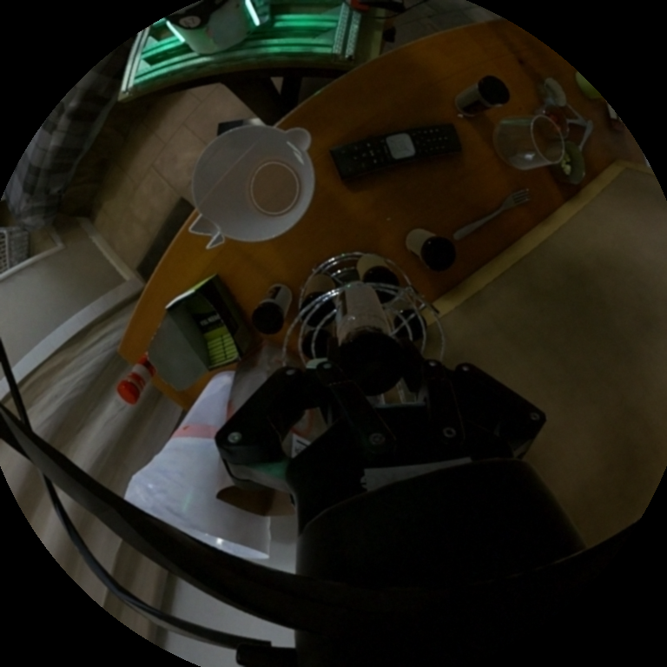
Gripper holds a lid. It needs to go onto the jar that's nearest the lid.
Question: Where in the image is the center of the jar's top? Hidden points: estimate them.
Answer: [364, 338]

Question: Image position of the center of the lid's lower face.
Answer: [369, 359]

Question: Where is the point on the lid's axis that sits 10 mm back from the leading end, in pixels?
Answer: [371, 365]

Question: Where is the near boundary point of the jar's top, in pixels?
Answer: [359, 314]

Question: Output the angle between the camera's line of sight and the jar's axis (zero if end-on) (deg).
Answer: 33.0

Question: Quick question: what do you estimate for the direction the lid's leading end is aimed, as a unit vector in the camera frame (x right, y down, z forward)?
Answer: [0.00, -0.29, 0.96]

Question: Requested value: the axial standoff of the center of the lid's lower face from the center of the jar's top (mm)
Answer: 25.9

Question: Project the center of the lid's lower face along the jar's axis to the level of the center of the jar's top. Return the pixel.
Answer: [365, 338]

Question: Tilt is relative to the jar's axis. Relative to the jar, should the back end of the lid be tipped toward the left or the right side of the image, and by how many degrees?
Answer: Toward the left side, 3.3 degrees

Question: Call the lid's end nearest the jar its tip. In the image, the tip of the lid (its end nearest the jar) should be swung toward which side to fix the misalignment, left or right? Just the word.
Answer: right

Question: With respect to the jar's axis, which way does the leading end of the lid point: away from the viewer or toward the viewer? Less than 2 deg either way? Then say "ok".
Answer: away

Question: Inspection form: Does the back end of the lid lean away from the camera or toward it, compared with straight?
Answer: The back end leans 13.8° toward the camera.
